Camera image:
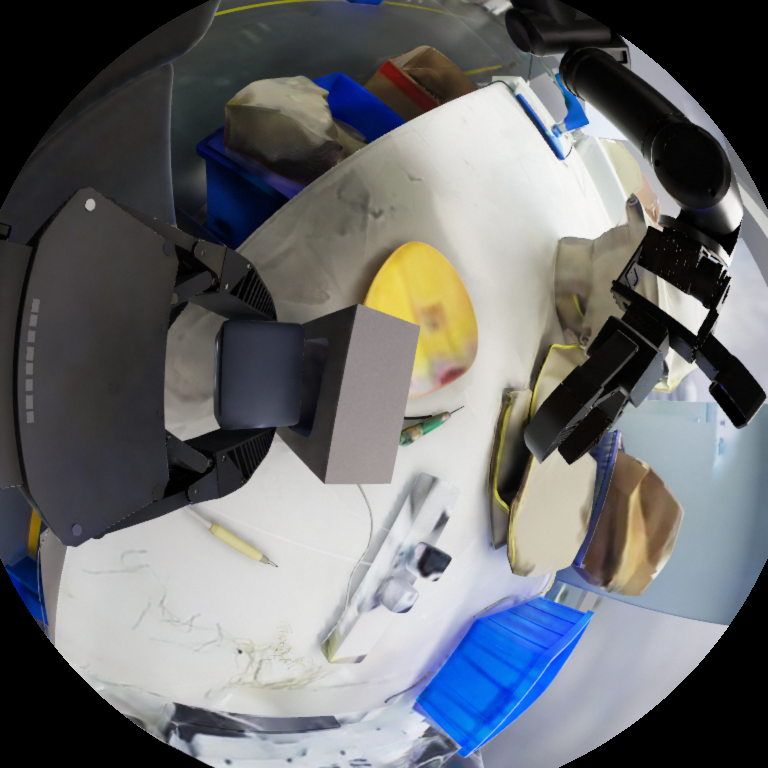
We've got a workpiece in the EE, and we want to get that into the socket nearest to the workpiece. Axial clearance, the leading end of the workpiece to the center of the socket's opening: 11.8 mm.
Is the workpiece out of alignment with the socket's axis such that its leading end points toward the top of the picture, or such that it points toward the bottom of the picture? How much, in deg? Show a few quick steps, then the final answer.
Leading end at (289, 374)
30 mm back along its center line: (244, 373)
If it were straight, that would be at (244, 365)
The difference has a component of 7.8 px toward the bottom of the picture
At about 1.64 px/mm, that's 7.8 / 1.64 = 4.8 mm
Its tail end leans asin(4.8 / 30) = 9° that way, so its leading end points toward the top of the picture
=> Up, 9°
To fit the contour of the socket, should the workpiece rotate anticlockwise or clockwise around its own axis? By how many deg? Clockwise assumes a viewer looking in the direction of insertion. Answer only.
Anticlockwise, 1°
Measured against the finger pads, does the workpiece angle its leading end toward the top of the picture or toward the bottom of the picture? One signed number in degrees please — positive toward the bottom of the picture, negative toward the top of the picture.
0
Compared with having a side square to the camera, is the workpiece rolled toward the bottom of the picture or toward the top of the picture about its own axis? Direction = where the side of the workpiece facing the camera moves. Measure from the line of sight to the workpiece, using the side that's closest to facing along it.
Down
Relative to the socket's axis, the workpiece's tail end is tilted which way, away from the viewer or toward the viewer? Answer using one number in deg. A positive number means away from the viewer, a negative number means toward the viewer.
-4
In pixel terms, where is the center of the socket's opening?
(304, 386)
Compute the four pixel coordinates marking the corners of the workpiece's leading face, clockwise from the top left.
(280, 329), (307, 322), (302, 431), (277, 413)
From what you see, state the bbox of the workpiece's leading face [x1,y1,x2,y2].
[277, 322, 307, 431]
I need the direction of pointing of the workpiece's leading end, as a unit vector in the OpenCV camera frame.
[0.80, 0.01, 0.60]
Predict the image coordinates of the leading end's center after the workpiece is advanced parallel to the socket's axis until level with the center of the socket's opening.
(306, 377)
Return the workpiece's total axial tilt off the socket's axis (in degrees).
10°
